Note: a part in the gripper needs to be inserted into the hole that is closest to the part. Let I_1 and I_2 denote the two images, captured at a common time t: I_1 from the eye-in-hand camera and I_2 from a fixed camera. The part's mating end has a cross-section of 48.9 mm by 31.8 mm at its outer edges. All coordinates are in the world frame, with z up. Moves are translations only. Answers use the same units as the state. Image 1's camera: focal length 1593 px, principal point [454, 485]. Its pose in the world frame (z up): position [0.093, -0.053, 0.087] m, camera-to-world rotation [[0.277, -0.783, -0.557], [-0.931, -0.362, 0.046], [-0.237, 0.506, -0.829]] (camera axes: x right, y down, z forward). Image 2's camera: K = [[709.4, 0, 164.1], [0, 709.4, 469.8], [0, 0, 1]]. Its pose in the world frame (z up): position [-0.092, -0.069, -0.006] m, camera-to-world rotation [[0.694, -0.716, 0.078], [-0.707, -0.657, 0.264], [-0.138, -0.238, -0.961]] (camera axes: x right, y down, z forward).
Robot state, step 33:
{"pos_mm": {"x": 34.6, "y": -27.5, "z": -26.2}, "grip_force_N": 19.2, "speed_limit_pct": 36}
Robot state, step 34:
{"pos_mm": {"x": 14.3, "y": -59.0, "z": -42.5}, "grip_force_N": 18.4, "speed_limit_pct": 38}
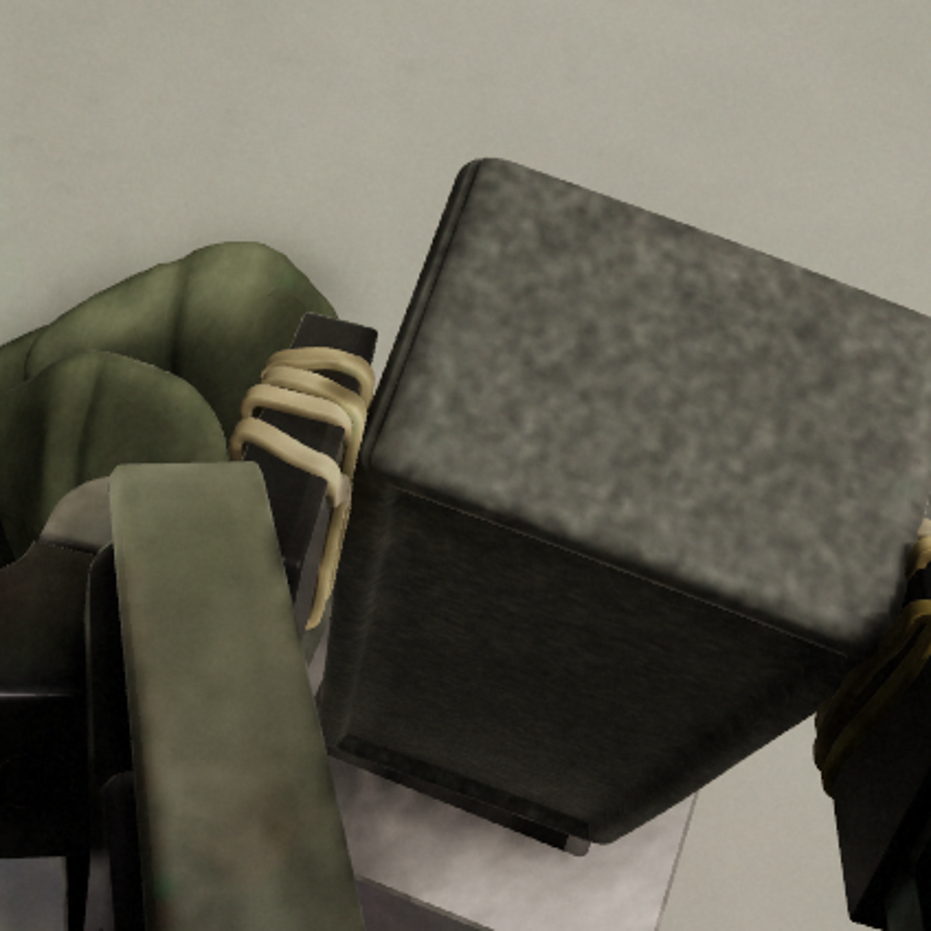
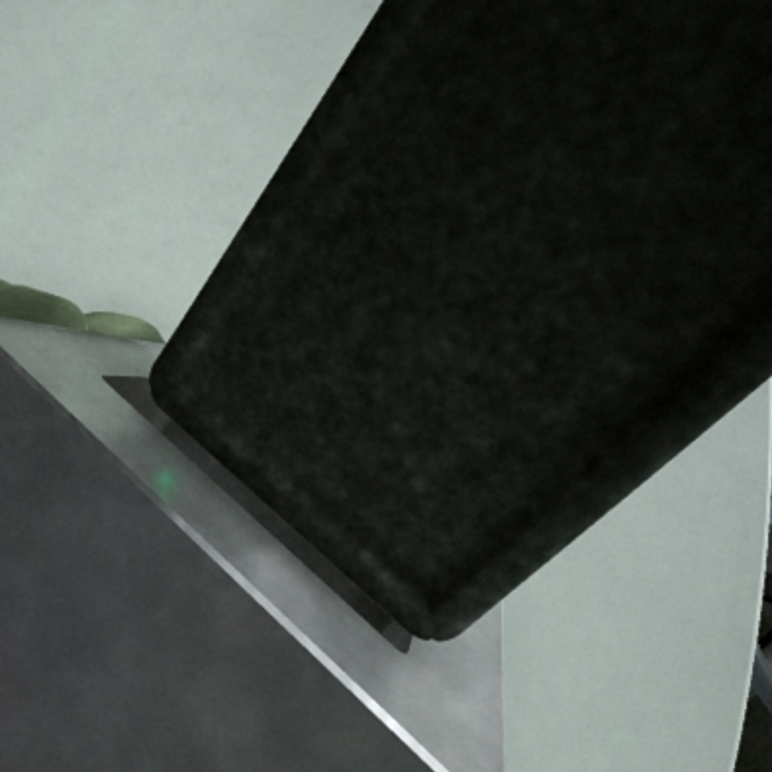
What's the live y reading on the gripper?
-59.0
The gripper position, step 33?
{"x": 34.6, "y": -27.5, "z": -26.2}
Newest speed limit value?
38%
